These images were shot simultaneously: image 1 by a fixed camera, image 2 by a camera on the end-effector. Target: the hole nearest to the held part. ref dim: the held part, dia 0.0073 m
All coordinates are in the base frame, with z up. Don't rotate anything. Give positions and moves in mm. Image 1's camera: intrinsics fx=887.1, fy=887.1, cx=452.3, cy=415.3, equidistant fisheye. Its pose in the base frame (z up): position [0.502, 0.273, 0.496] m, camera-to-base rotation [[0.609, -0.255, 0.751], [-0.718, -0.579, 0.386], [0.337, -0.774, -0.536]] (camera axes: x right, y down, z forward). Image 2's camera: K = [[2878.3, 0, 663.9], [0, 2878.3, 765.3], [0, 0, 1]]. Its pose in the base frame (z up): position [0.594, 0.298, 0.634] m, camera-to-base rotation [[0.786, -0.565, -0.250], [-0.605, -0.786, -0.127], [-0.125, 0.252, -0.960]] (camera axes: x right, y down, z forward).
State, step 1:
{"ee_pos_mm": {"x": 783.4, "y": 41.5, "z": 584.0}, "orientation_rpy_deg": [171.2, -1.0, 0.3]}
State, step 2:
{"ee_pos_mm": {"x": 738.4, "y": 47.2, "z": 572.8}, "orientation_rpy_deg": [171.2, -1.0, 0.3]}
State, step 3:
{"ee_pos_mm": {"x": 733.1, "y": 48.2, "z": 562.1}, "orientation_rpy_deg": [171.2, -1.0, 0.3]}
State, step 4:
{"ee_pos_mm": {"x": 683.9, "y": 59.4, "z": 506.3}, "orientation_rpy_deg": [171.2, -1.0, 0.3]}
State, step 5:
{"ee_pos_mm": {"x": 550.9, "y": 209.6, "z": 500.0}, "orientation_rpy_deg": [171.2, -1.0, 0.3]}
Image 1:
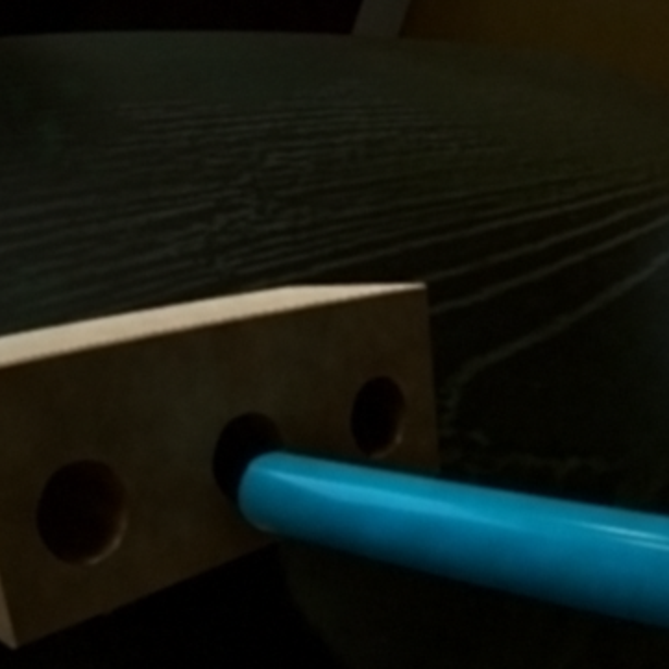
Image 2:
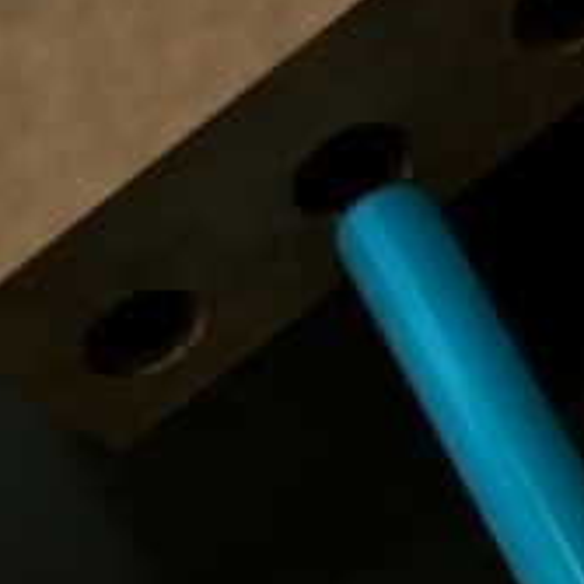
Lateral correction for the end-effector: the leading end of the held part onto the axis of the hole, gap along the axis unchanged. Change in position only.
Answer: {"x": 0.7, "y": 1.4, "z": 2.2}

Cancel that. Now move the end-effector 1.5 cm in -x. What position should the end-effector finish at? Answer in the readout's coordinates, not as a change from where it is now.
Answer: {"x": 535.9, "y": 209.6, "z": 500.0}

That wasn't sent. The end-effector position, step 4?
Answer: {"x": 683.9, "y": 59.4, "z": 506.3}
